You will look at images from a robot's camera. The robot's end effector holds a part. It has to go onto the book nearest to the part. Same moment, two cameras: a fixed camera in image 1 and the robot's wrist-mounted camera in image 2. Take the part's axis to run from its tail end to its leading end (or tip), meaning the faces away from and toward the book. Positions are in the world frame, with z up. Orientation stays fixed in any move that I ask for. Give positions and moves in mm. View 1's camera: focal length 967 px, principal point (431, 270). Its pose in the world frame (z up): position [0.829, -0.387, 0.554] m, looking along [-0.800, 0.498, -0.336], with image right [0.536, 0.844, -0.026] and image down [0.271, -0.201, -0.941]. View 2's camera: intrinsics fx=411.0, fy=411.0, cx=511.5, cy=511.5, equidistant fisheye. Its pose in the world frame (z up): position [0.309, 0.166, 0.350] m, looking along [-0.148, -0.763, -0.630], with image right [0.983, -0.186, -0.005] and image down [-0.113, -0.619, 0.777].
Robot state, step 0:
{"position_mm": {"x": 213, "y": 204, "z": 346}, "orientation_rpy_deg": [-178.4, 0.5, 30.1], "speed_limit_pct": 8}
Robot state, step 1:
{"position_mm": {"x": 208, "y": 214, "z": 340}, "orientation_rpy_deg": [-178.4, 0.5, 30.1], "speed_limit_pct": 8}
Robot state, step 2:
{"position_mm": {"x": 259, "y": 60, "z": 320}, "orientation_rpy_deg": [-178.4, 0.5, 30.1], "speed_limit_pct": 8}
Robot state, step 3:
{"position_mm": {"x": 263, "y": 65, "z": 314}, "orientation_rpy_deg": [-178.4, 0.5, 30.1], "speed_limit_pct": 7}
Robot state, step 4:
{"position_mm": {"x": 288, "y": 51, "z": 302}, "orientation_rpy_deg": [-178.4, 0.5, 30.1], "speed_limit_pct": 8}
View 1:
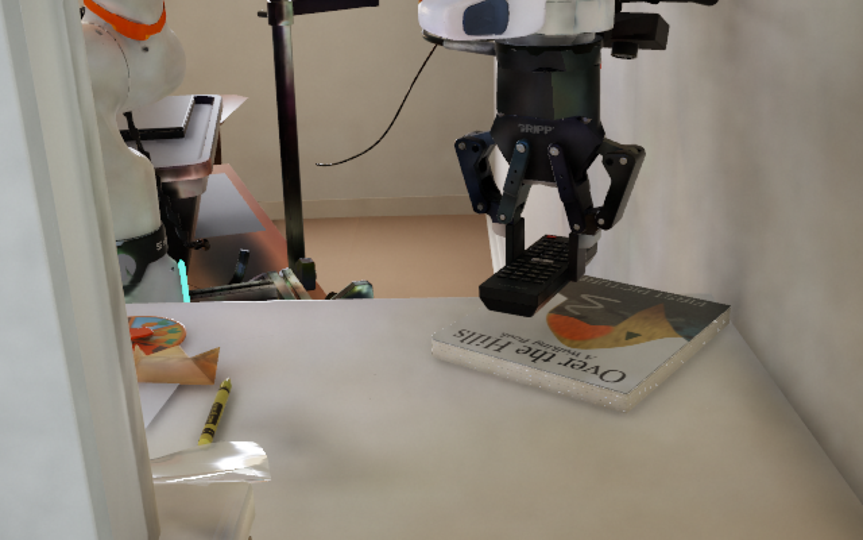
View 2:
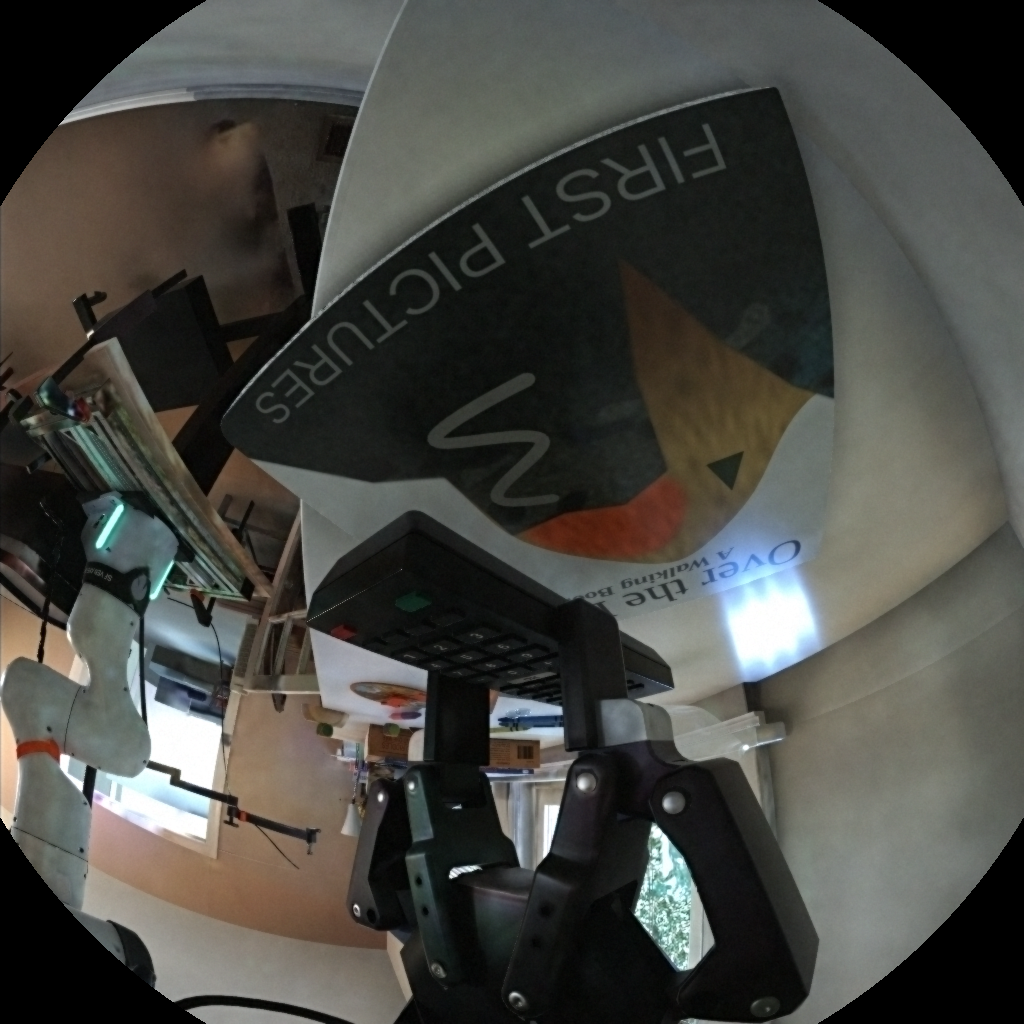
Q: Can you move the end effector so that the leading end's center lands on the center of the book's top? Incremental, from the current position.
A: {"x": 24, "y": 22, "z": -26}

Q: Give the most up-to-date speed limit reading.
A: 8%
